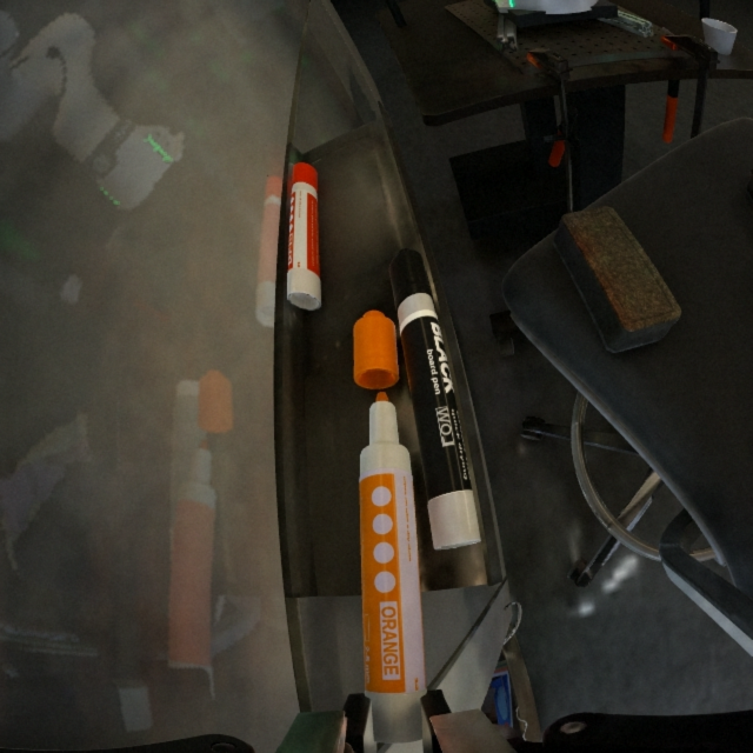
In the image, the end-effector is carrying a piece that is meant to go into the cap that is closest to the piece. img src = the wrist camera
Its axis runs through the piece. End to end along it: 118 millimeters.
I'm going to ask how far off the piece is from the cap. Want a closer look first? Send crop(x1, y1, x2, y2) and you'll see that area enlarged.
crop(320, 350, 470, 500)
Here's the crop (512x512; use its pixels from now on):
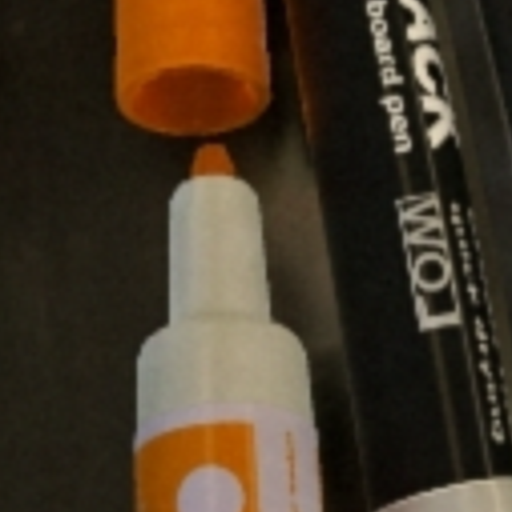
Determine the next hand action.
Tilt the piece's rear end 10 degrees to the far side, pivoting on its leading end. Move the piece 1.9 mm left and 5.0 mm to the far side. Then push it straight in.
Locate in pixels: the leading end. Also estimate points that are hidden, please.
[211, 148]
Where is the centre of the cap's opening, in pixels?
[193, 101]
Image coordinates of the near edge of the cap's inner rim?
[191, 72]
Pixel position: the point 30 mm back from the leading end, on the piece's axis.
[219, 396]
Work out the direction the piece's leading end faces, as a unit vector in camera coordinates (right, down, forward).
[-0.02, -0.78, 0.62]
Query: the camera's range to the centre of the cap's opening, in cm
15.2 cm
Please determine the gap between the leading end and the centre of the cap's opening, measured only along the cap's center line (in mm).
8.4 mm
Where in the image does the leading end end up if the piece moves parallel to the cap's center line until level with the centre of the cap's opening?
[209, 81]
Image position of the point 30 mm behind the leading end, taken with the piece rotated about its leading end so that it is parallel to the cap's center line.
[219, 414]
